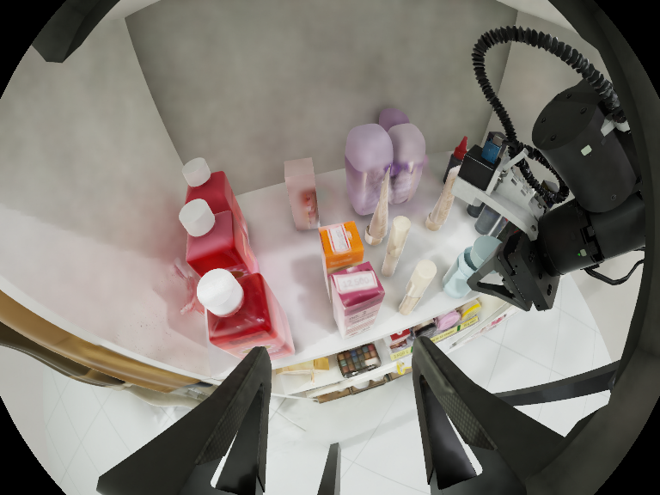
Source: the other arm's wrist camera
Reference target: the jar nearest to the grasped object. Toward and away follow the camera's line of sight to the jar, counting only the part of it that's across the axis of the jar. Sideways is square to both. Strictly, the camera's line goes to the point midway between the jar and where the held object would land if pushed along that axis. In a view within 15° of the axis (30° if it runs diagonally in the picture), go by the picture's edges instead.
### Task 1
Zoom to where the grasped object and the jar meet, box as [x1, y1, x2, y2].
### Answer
[430, 210, 530, 310]
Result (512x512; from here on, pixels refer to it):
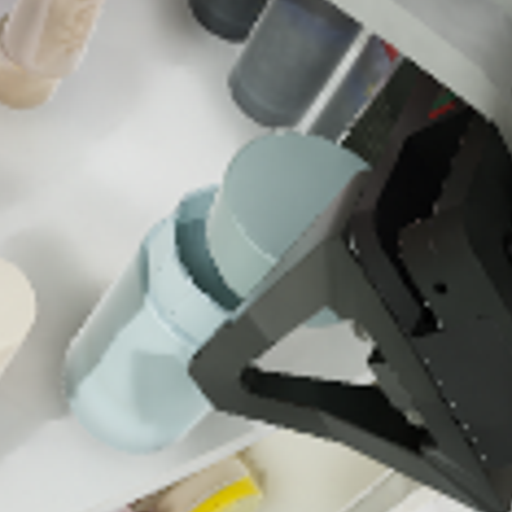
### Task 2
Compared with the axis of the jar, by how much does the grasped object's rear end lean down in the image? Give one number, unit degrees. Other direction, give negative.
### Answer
-10
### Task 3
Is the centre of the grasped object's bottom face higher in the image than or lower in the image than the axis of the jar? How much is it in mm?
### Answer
lower, 9.7 mm
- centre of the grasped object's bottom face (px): (293, 251)
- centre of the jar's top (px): (238, 251)
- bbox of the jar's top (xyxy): [169, 184, 305, 321]
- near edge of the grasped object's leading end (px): (249, 307)
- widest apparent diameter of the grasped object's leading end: 185 px
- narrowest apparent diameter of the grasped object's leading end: 136 px
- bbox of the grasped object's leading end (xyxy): [205, 178, 377, 330]
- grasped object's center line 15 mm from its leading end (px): (315, 205)
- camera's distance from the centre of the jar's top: 29.7 cm
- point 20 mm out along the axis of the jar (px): (277, 200)
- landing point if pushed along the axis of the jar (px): (273, 274)
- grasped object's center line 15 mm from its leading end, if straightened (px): (324, 212)
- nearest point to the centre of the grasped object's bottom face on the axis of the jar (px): (257, 227)
